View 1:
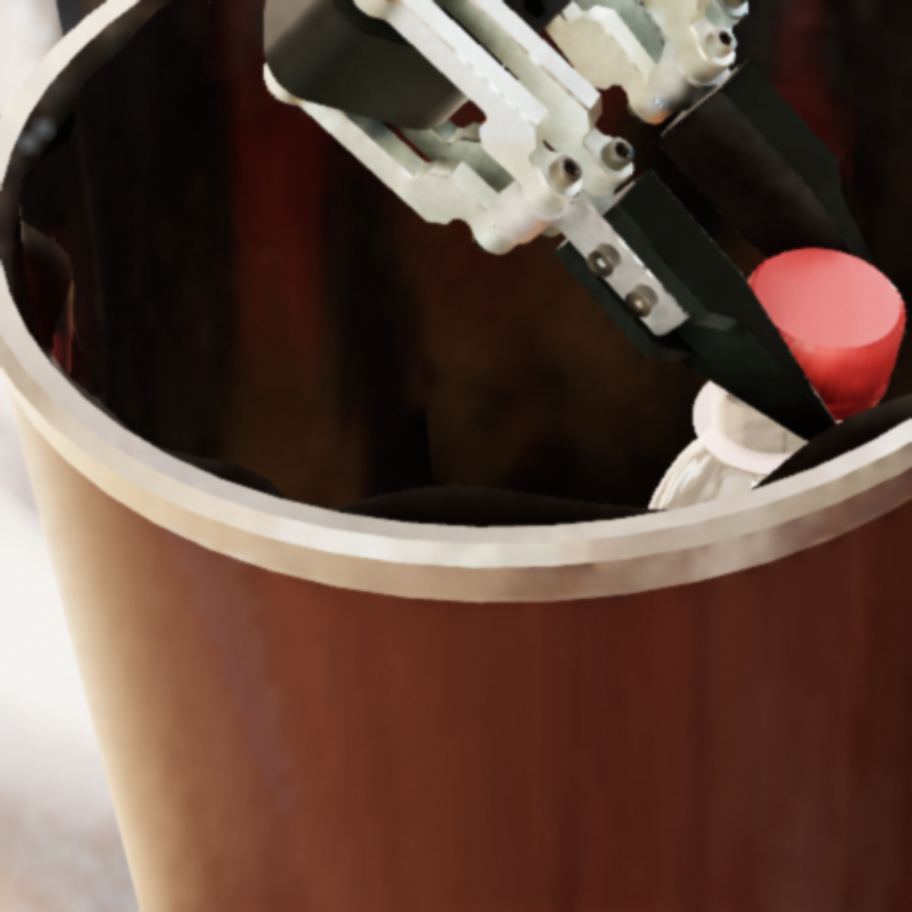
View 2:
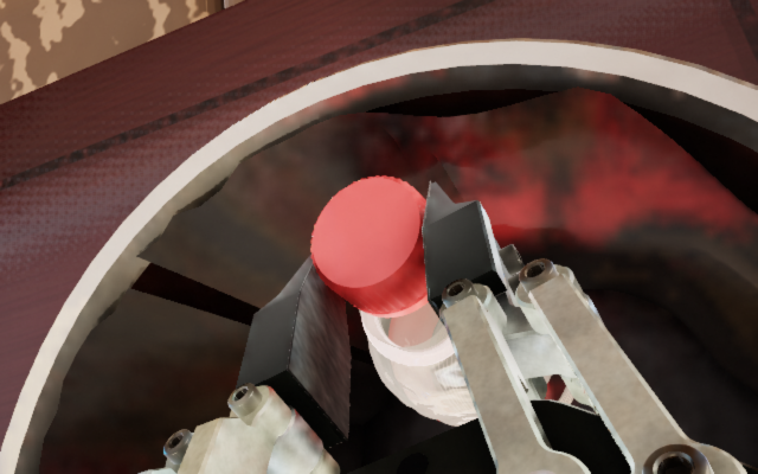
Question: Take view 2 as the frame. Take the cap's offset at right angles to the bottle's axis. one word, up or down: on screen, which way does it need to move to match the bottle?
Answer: down
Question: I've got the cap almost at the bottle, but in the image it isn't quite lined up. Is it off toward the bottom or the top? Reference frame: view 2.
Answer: top
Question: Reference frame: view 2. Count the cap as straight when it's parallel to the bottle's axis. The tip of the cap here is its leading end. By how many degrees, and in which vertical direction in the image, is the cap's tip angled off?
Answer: 8° down
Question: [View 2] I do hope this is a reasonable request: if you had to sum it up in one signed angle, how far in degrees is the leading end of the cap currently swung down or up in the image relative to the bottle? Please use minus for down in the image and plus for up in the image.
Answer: -8°
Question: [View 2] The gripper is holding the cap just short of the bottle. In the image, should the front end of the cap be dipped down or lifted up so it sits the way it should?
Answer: up
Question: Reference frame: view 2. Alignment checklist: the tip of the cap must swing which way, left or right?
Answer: left
